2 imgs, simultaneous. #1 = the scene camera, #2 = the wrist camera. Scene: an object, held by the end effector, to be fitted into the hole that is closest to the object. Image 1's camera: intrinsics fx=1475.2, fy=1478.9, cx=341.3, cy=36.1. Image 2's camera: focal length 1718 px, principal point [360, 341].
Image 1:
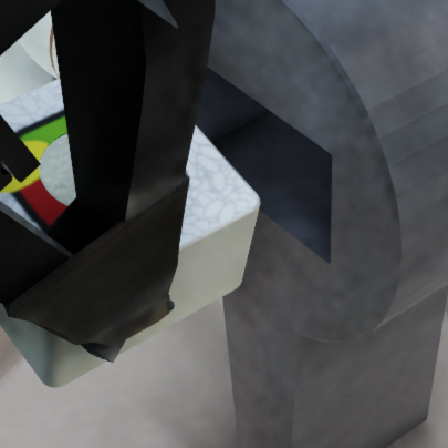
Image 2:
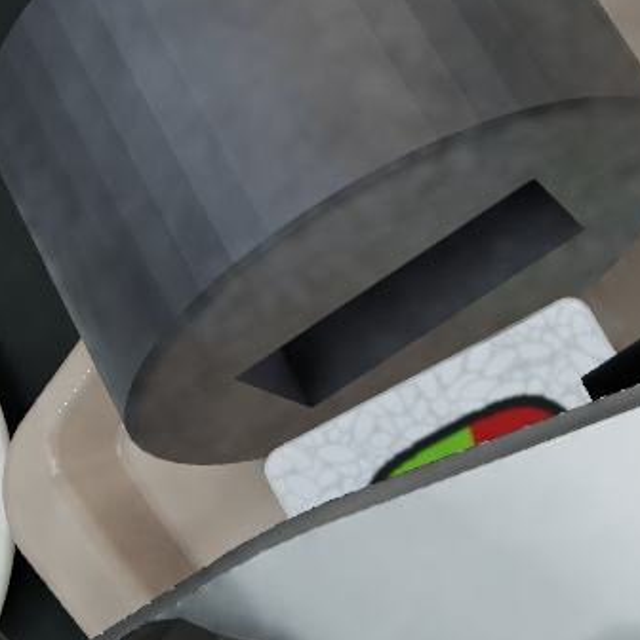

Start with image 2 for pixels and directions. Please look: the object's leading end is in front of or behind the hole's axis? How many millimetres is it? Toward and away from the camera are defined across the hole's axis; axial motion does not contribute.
behind, 0.2 mm
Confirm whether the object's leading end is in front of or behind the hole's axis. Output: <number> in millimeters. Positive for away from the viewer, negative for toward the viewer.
+0.2
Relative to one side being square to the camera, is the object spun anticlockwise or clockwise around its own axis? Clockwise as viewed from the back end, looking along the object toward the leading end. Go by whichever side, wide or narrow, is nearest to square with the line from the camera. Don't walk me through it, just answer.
clockwise
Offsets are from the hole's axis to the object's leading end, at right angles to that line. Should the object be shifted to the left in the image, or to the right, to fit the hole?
It should be shifted to the right.
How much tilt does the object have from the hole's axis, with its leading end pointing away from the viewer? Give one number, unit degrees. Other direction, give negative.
-1
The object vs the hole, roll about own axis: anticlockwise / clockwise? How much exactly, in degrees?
clockwise, 16 degrees
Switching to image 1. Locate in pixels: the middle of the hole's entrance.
[254, 154]
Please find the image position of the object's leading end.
[187, 163]
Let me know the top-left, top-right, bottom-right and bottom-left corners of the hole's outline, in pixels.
[181, 48], [332, 154], [330, 265], [186, 153]
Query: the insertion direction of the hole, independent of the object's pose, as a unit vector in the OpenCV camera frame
[0.75, -0.35, 0.56]
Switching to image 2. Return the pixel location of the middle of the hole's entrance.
[414, 301]
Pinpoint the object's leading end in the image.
[424, 399]
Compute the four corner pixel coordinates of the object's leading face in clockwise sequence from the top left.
[257, 456], [574, 287], [574, 349], [289, 501]
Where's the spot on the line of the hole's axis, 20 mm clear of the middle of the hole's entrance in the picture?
[502, 454]
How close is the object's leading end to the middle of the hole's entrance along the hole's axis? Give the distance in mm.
10.4 mm
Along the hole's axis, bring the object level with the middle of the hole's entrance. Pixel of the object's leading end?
[380, 321]
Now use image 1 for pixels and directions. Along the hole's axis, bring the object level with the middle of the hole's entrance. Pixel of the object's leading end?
[237, 138]
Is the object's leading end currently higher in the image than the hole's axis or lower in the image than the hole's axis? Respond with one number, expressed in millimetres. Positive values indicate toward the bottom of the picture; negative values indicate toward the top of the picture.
-3.4
